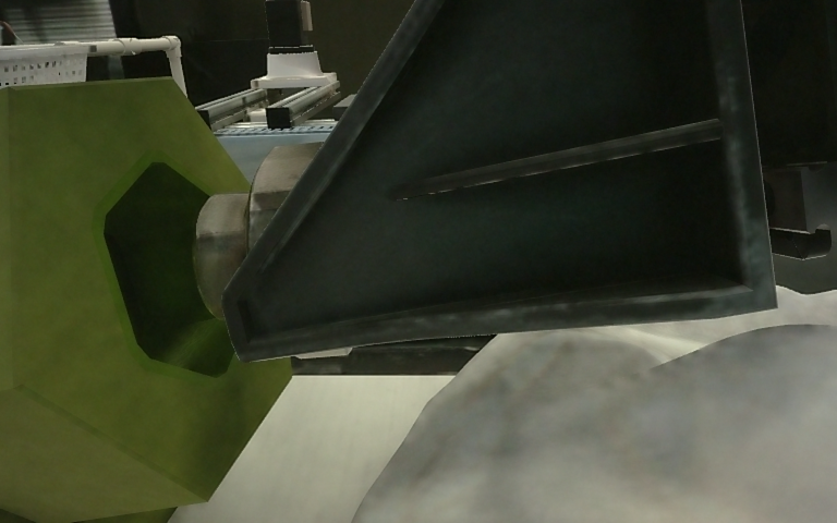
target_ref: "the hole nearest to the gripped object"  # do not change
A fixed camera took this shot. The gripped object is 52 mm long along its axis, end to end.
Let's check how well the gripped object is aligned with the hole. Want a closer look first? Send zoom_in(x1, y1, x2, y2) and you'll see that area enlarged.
zoom_in(40, 80, 410, 450)
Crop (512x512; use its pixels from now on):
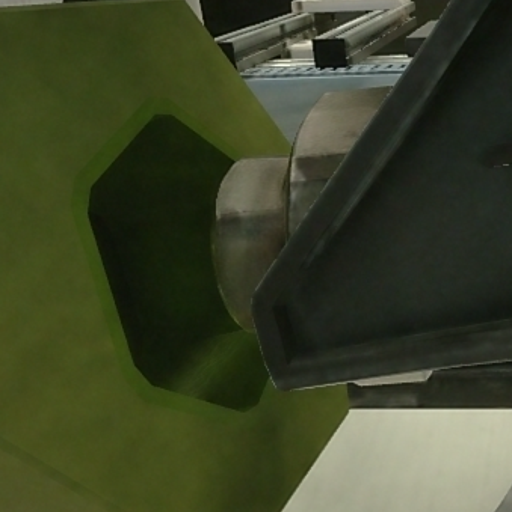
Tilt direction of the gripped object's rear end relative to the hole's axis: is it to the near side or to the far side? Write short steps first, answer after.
If it were straight, the gripped object would be seen about 58° from end-on
It's seen about 67° from end-on
Its rear end leans 67 - 58 = 9° to the far side, so its leading end points to the near side
Answer: far side
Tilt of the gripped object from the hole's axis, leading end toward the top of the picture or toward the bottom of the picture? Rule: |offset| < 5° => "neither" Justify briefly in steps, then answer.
Leading end at [248, 250]
10 mm back along its center line: [312, 244]
If it were straight, that would be at [306, 234]
The difference has a component of 10.3 px toward the bottom of the picture
At about 6.72 px/mm, that's 10.3 / 6.72 = 1.5 mm
Its rear end leans asin(1.5 / 10) = 9° that way, so its leading end points toward the top of the picture
Answer: up
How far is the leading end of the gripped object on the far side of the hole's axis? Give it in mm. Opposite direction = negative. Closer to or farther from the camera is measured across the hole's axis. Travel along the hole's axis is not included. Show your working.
Leading end at [248, 250], hole at [208, 264]
Gap along the axis ≈ 4.6 mm
Pushed straight in, it lands at [221, 256]
Its miss has a component of 15.0 px to the far side
Scale that way ≈ 3.96 px/mm
Offset = 15.0 / 3.96 = 3.8 mm
Answer: 3.8
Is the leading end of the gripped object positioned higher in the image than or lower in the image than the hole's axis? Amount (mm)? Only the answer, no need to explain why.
higher, 0.5 mm
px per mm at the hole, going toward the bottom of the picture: 6.8
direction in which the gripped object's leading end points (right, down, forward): [-0.99, 0.09, 0.08]
